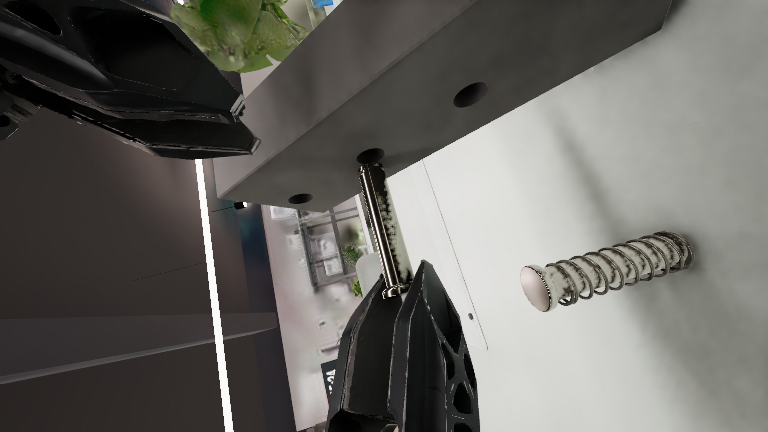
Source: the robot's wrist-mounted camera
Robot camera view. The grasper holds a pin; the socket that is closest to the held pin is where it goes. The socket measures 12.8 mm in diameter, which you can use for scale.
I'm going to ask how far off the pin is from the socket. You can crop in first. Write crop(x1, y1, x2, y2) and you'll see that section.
crop(270, 110, 420, 260)
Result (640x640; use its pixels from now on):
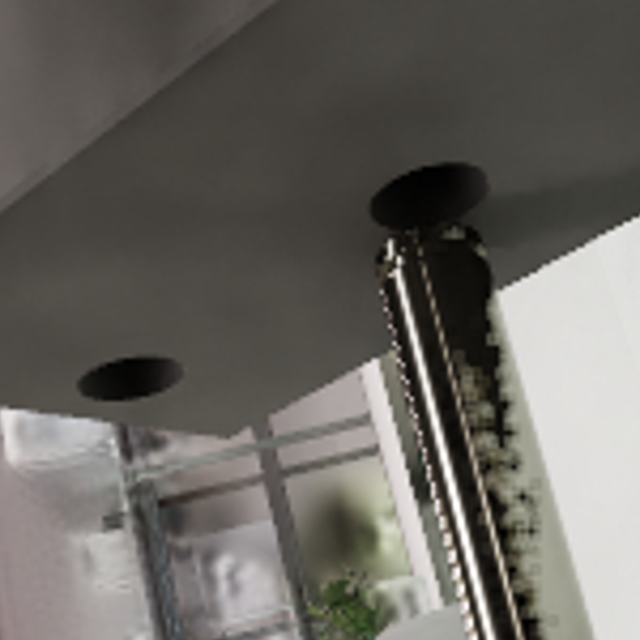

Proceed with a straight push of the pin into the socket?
Not yet. Shift the pin 1.8 mm right and 8.1 mm toward the camera. Then push it straight in.
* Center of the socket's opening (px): (429, 197)
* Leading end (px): (427, 248)
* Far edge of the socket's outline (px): (437, 225)
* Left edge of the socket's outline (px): (369, 215)
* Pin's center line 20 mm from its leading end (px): (472, 417)
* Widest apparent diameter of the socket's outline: 125 px
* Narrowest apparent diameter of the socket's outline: 59 px
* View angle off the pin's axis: 63°
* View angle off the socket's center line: 62°
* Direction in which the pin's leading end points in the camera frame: [-0.25, -0.92, 0.30]
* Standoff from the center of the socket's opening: 1.5 mm
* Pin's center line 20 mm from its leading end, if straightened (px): (475, 418)
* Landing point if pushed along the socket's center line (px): (423, 236)
